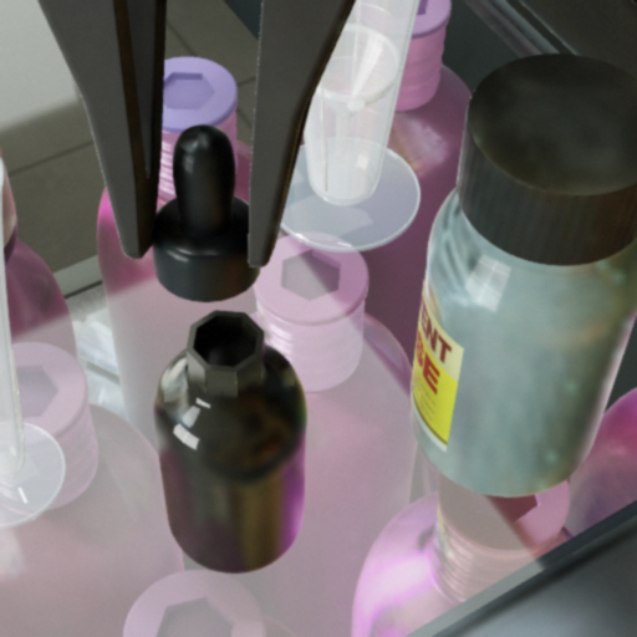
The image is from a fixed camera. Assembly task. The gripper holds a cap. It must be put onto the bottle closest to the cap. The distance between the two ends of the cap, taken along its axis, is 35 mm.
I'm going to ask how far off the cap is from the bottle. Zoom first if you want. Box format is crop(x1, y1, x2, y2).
crop(20, 60, 410, 450)
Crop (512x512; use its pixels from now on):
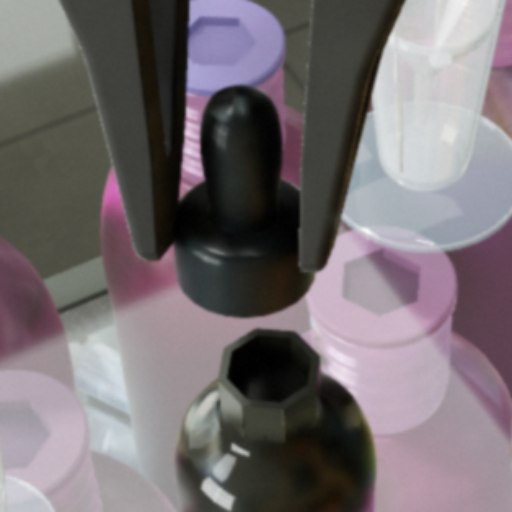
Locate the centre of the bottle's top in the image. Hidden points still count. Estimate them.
(269, 368)
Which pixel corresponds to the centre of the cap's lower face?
(246, 272)
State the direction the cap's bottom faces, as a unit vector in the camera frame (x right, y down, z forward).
[-0.03, 0.69, 0.72]
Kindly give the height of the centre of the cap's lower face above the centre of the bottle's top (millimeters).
19.0
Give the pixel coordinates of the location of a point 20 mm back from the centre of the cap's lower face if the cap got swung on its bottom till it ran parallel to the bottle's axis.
(239, 185)
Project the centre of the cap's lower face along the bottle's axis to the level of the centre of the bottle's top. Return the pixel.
(251, 346)
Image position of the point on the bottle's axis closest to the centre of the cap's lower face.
(264, 295)
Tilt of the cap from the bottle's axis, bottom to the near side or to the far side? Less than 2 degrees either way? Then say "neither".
near side
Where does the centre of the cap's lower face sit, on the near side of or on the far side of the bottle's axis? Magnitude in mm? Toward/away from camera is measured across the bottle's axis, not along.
4.8 mm to the far side
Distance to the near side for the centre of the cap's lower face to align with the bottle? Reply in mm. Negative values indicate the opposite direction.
+4.8
